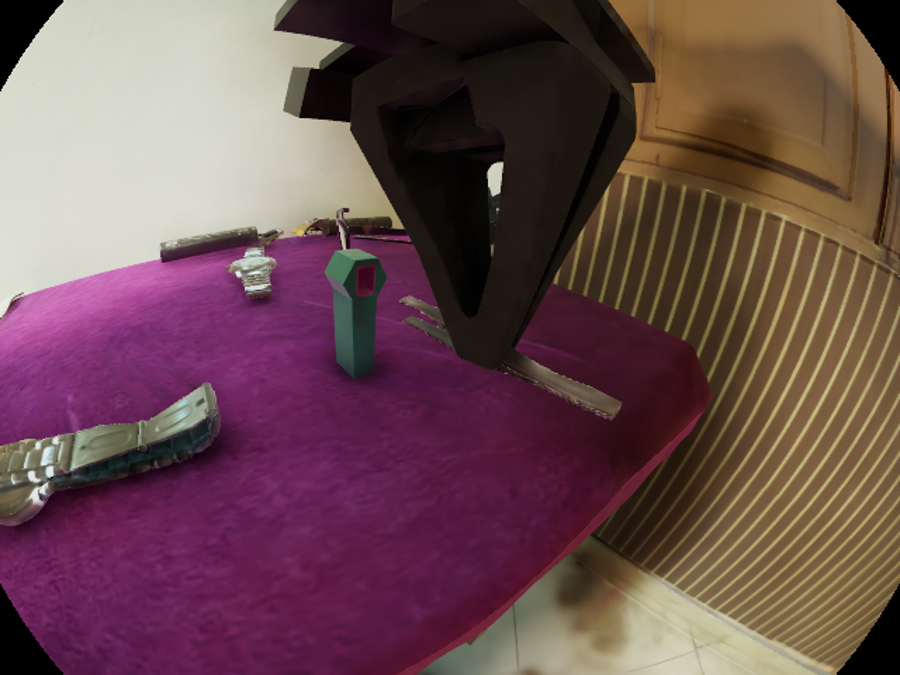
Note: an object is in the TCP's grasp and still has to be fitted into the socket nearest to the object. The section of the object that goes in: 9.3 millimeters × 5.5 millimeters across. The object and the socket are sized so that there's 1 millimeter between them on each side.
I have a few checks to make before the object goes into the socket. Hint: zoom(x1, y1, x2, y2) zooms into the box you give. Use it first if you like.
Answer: zoom(330, 240, 480, 390)
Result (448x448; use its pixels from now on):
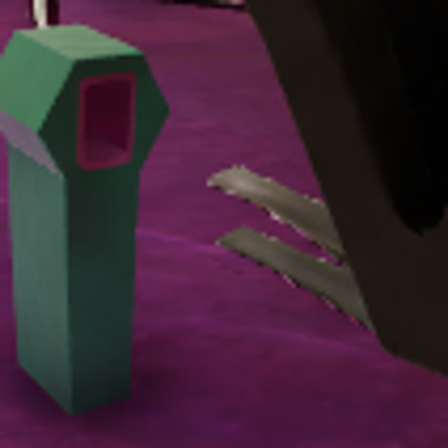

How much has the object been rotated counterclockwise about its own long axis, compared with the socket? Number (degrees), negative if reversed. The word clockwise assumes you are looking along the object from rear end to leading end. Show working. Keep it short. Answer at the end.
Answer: Across its leading end, its midline runs from (220, 170) to (227, 236)
Matched to the socket, that would run from (226, 168) to (222, 238)
So it's rolled about 11° counterclockwise
Answer: 11

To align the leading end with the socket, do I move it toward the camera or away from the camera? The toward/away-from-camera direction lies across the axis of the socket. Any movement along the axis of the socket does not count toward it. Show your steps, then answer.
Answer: Leading end at (224, 204), socket at (106, 121)
Gap along the axis ≈ 26.0 mm
Pushed straight in, it lands at (115, 141)
Its miss has a component of 17.7 px away from the camera
Scale that way ≈ 5.81 px/mm
Offset = 17.7 / 5.81 = 3.0 mm
Answer: Toward
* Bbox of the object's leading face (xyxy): [204, 163, 243, 243]
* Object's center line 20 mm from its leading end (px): (337, 260)
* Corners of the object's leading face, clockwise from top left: (204, 177), (236, 163), (243, 229), (212, 243)
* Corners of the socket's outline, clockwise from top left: (84, 85), (131, 78), (128, 155), (81, 164)
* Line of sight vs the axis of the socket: 35°
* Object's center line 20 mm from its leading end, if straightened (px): (332, 266)
